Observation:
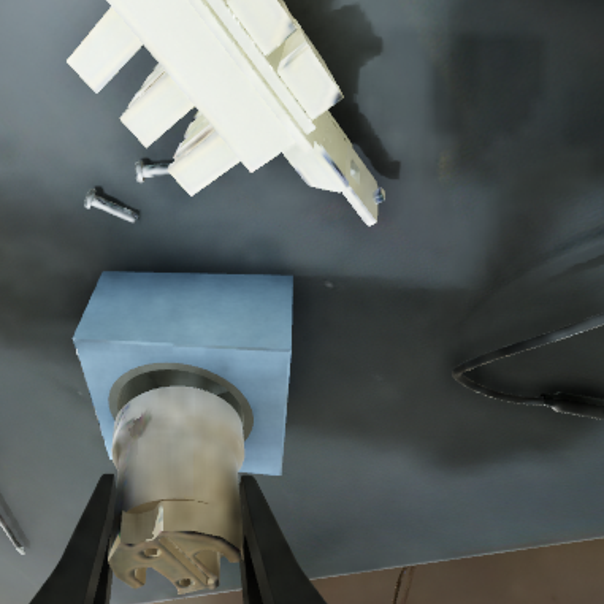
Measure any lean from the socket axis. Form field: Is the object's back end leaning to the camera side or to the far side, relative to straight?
The back end leans 5° to the camera side.

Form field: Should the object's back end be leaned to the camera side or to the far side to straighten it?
The back end should be leaned 5° to the far side.

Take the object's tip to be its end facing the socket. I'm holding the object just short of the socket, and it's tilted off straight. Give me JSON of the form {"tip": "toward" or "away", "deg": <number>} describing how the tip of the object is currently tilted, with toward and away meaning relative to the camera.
{"tip": "away", "deg": 5}

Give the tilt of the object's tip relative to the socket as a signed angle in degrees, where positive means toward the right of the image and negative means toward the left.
-9°

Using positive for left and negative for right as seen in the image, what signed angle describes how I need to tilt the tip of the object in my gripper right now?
-9°
